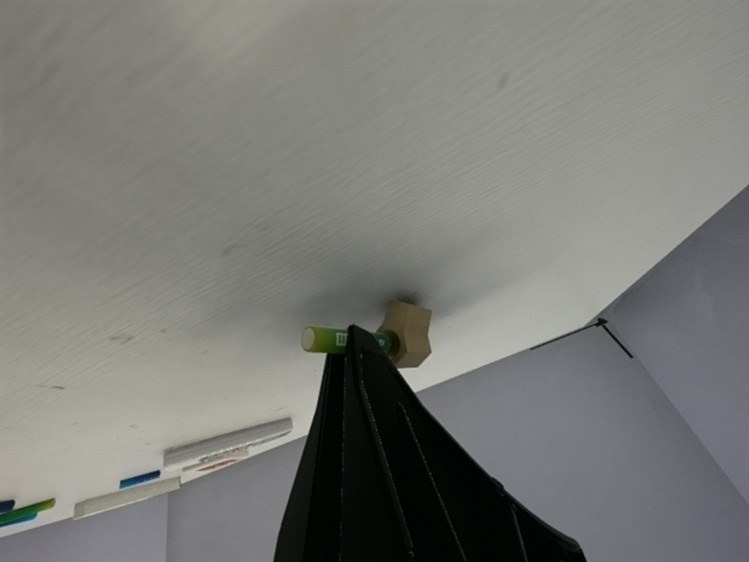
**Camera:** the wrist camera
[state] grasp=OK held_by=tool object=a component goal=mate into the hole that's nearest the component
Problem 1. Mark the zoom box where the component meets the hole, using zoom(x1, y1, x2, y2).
zoom(280, 290, 400, 410)
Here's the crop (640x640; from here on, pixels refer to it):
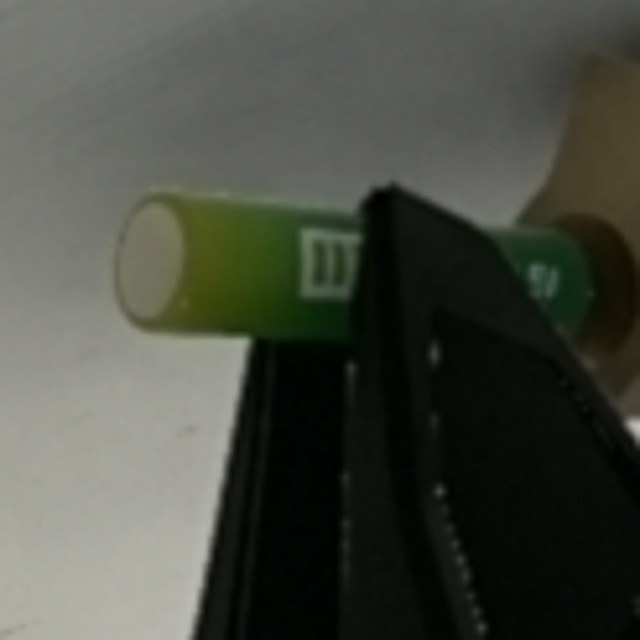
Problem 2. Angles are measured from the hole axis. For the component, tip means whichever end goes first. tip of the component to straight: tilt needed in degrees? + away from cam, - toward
+5°
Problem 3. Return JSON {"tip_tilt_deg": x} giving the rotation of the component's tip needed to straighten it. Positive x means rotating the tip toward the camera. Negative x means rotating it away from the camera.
{"tip_tilt_deg": -5}
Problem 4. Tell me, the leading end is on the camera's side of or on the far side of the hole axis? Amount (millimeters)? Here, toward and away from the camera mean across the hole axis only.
camera's side, 0.4 mm
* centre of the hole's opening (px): (577, 290)
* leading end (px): (559, 288)
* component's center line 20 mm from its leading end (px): (400, 277)
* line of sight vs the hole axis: 36°
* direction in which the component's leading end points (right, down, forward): [0.68, 0.20, 0.70]
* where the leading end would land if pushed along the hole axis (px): (581, 289)
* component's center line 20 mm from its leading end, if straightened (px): (414, 280)
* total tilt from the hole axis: 5°
